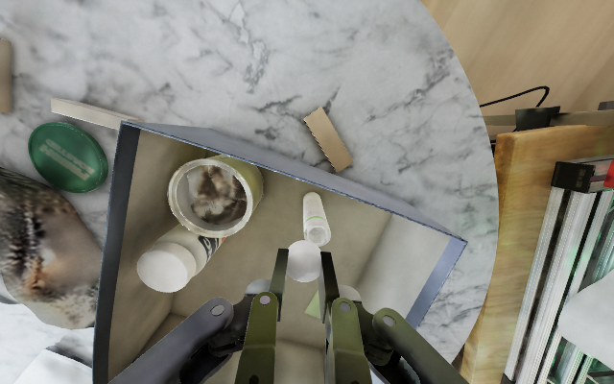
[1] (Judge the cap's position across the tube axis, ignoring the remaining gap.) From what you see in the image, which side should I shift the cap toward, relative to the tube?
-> The right

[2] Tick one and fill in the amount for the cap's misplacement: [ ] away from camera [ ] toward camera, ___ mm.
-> Toward camera, 3.5 mm

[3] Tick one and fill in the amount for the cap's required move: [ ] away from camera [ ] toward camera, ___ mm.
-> Away from camera, 3.5 mm

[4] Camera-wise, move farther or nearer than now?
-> Farther
